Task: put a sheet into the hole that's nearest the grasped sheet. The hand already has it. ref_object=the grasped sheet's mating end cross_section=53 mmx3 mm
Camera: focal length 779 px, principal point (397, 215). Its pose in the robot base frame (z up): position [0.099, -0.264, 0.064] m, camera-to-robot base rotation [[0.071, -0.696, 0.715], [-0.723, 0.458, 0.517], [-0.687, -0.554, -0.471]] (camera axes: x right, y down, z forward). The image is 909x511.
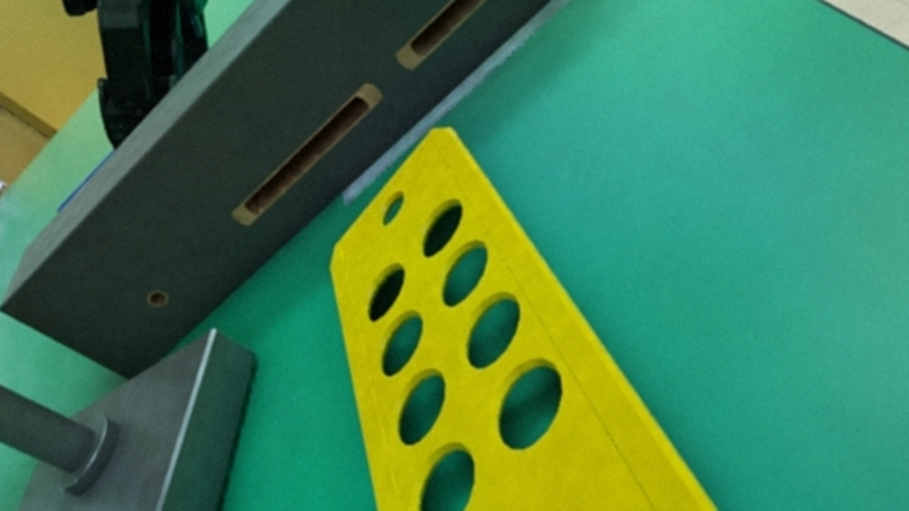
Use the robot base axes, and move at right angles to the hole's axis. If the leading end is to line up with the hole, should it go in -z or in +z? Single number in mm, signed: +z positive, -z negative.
8.5
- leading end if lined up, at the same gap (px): (308, 224)
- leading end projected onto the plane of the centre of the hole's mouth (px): (372, 126)
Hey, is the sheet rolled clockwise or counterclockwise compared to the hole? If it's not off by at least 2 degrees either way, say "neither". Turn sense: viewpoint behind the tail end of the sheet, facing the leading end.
counterclockwise
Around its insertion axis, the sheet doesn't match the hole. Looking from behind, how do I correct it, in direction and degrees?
Clockwise by 5.5°
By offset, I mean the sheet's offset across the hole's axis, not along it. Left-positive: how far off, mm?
-23.3 mm
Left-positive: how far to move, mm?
23.3 mm
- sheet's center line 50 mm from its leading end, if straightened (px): (410, 302)
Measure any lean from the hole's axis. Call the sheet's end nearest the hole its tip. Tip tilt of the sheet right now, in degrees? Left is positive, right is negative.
+3.4°
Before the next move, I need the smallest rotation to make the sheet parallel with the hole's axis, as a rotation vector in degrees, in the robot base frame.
[1, -3, -7]
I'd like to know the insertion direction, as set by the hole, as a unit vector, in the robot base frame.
[0.96, 0.27, 0.00]
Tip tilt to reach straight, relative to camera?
6.8° toward the camera.
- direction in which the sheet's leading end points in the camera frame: [-0.17, -0.44, 0.88]
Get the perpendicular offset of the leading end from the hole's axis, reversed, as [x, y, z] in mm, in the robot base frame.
[-6.2, 22.4, 8.5]
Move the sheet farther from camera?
Yes
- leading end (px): (385, 190)
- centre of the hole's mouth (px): (304, 157)
